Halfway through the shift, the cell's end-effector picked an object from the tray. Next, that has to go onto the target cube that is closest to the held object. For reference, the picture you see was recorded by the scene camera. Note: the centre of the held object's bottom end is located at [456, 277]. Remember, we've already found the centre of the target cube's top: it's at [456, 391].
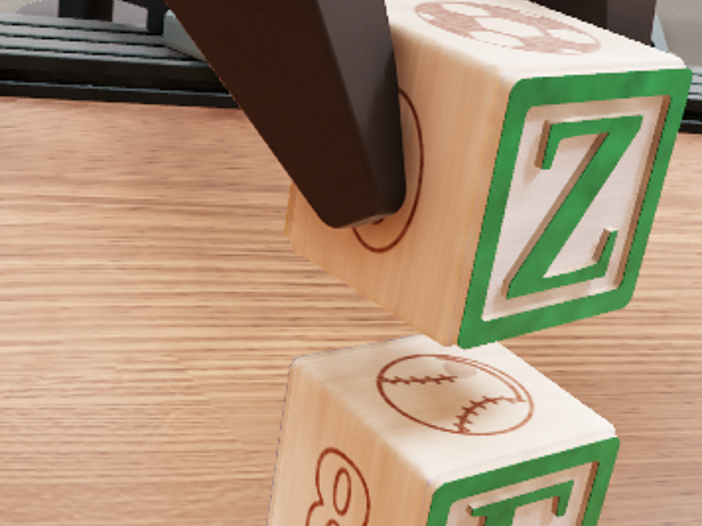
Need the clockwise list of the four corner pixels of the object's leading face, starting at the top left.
[279, 245], [459, 216], [631, 309], [451, 357]

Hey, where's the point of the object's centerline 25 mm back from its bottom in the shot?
[499, 68]

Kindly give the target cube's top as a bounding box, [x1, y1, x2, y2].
[286, 319, 628, 483]

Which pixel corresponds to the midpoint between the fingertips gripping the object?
[492, 209]

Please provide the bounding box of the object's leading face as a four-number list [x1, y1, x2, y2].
[279, 216, 631, 357]

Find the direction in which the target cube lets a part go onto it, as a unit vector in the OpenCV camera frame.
[-0.16, 0.88, 0.45]

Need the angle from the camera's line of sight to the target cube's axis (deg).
62 deg

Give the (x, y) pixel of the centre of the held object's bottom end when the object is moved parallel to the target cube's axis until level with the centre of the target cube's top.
[436, 381]

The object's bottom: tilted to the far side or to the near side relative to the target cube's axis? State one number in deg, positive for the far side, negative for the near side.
-1

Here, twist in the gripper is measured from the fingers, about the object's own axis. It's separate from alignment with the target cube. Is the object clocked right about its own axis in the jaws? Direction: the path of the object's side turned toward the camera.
yes

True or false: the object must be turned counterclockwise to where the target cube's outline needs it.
False

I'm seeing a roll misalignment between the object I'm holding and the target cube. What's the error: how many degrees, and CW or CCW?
6° CCW

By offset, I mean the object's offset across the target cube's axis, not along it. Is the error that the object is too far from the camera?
Yes

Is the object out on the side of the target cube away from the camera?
Yes

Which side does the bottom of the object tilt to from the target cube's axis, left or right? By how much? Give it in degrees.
left, 1 deg
